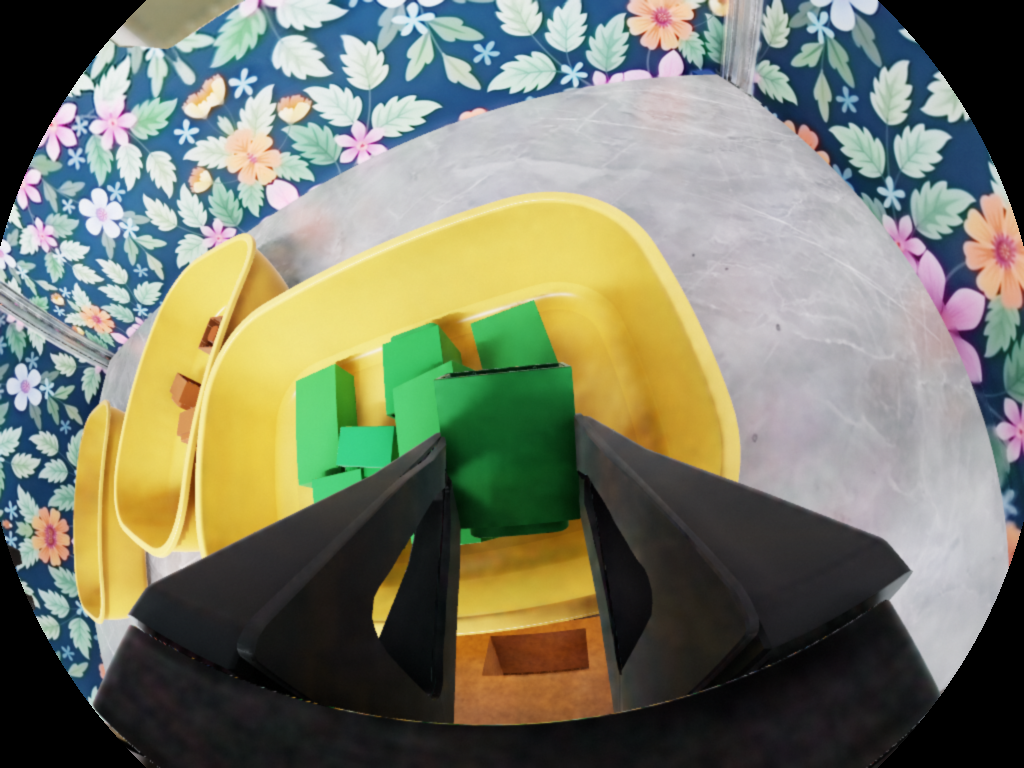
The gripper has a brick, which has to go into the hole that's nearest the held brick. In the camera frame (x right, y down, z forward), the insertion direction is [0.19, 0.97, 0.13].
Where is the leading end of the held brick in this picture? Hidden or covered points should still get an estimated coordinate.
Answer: [519, 526]
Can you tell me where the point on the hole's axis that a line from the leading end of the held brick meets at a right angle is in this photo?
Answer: [504, 524]
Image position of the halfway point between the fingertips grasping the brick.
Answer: [511, 447]
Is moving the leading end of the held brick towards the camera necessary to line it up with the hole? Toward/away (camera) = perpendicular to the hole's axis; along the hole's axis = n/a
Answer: no
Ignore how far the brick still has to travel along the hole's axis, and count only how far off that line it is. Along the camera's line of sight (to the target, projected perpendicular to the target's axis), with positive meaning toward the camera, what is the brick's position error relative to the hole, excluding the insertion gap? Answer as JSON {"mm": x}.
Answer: {"mm": 3.2}
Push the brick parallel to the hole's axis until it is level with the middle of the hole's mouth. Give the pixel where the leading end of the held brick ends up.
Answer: [548, 656]
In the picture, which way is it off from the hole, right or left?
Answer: right
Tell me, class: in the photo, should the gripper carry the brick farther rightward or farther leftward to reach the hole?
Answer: It should carry it farther leftward.
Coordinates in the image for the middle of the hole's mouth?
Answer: [535, 652]
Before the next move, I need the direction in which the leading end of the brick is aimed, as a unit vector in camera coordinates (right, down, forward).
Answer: [0.10, 0.99, 0.12]
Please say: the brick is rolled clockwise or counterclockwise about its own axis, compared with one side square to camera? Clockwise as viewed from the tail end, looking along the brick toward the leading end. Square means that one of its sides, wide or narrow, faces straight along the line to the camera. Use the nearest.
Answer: clockwise
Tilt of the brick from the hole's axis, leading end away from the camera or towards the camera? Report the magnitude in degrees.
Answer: 0.0°
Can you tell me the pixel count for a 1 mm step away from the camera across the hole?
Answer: 2.0
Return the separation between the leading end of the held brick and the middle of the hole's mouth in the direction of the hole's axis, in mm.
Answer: 57.2 mm
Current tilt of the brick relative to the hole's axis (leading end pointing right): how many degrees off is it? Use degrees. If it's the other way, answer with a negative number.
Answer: -5.1
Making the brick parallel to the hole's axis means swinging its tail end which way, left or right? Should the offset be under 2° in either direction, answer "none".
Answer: left
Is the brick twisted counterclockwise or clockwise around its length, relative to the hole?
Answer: counterclockwise
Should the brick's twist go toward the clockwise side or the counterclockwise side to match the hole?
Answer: clockwise
